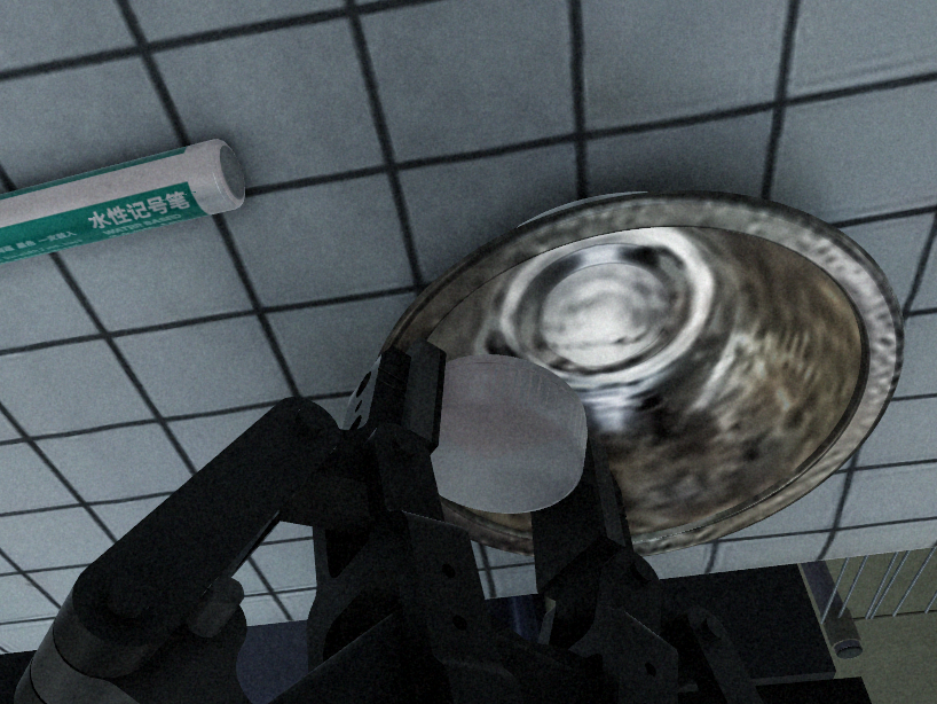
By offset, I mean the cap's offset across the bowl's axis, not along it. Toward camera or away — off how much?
21.7 mm toward the camera.

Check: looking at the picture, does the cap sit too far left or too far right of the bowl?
Too far left

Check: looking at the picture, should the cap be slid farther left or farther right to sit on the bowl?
Farther right

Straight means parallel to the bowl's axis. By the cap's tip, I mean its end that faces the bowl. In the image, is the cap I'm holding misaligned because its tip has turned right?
Yes

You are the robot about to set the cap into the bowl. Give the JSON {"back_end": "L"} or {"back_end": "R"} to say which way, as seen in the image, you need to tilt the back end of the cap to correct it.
{"back_end": "R"}
